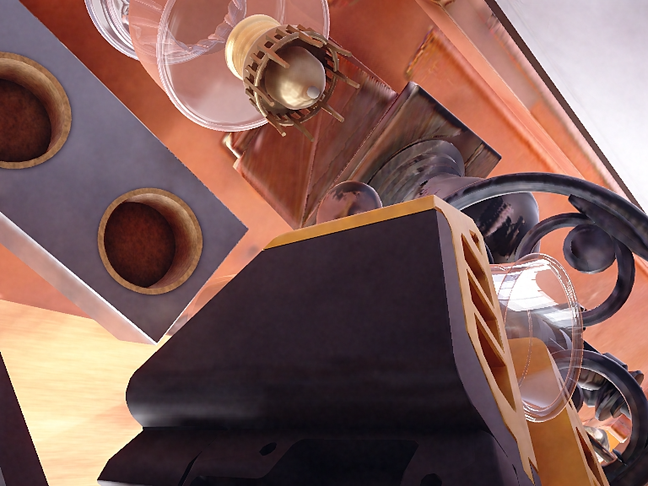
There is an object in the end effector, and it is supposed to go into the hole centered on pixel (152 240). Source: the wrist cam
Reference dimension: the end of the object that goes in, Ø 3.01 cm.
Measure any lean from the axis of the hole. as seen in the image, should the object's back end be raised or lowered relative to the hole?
it should be raised.

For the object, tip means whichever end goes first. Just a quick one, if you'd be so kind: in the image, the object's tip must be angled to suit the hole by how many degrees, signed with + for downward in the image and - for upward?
+2°

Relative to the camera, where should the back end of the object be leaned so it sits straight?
Toward the camera

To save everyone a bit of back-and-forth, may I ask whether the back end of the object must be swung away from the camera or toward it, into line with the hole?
Toward

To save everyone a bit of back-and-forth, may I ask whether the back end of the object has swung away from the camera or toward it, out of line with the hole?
Away

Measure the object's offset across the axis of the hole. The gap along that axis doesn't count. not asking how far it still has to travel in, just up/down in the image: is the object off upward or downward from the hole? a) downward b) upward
a

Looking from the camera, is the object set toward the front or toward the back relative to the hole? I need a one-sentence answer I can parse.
It is set toward the back.

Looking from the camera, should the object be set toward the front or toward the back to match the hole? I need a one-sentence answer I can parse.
It should be set toward the front.
